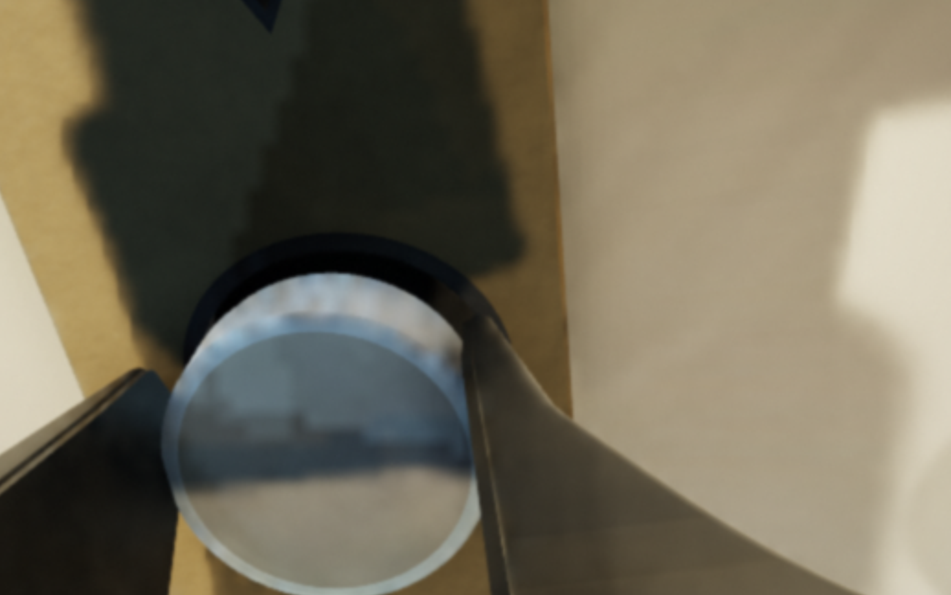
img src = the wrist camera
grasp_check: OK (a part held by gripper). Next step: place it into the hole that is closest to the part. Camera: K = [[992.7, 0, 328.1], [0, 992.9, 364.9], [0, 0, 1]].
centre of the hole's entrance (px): (346, 380)
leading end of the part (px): (336, 411)
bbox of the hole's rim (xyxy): [201, 251, 496, 489]
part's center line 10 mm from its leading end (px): (327, 449)
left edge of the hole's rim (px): (201, 357)
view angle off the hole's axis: 37°
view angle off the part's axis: 28°
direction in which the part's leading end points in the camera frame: [0.13, -0.42, 0.90]
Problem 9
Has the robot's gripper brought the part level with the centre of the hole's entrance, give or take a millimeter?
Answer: no
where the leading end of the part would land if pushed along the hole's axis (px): (344, 364)
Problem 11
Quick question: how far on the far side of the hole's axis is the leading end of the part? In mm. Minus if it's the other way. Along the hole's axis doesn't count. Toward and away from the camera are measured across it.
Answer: -2.7
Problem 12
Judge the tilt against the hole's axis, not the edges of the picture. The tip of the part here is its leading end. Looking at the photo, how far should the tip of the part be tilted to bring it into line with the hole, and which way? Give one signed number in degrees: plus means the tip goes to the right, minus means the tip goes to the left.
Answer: -3°
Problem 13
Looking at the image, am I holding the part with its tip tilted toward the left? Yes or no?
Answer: No
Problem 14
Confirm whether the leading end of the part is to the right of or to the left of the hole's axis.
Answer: left
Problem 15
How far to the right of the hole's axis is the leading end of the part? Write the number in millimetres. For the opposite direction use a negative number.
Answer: -0.7
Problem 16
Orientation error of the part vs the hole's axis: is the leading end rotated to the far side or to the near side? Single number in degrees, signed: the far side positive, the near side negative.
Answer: 11
